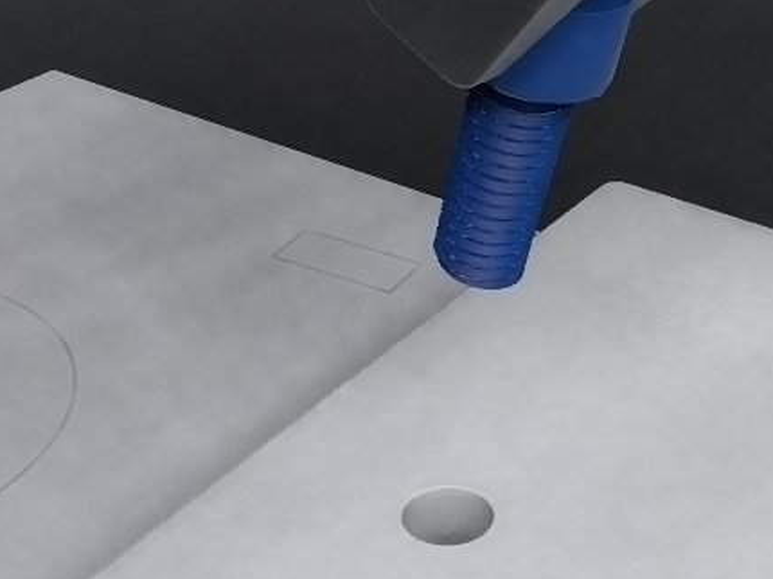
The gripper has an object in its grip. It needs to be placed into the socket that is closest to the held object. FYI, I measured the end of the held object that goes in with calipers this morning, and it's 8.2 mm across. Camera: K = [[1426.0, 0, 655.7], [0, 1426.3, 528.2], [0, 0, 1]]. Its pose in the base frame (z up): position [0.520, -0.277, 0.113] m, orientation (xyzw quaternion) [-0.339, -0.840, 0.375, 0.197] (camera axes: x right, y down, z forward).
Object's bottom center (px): [478, 259]
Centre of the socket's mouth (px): [447, 514]
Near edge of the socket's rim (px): [447, 544]
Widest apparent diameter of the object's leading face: 94 px
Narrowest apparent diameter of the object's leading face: 58 px
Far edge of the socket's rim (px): [447, 486]
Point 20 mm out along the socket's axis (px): [444, 346]
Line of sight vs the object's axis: 52°
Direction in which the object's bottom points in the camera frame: [-0.28, 0.64, 0.72]
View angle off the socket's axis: 50°
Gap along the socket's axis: 29.4 mm
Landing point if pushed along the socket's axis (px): [479, 518]
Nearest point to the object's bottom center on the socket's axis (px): [442, 255]
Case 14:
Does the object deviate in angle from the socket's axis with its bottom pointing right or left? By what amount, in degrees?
Left, 11°
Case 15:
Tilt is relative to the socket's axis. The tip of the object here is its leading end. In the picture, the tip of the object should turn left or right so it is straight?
right
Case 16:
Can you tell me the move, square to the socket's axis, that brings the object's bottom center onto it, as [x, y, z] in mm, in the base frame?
[2.1, -2.5, 0.0]
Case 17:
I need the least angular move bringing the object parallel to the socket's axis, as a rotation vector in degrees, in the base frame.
[14, 2, 0]
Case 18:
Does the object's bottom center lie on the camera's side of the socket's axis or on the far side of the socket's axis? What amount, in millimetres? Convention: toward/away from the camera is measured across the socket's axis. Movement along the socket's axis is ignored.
Camera's side, 0.6 mm
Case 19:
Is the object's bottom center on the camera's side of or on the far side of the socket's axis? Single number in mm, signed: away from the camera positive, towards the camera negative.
-0.6
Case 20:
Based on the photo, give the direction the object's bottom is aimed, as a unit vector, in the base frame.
[0.04, -0.25, -0.97]
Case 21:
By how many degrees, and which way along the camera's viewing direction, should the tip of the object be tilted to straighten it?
10° toward the camera
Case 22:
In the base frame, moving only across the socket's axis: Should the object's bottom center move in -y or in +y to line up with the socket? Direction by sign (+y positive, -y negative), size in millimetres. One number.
-2.5
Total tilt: 14°
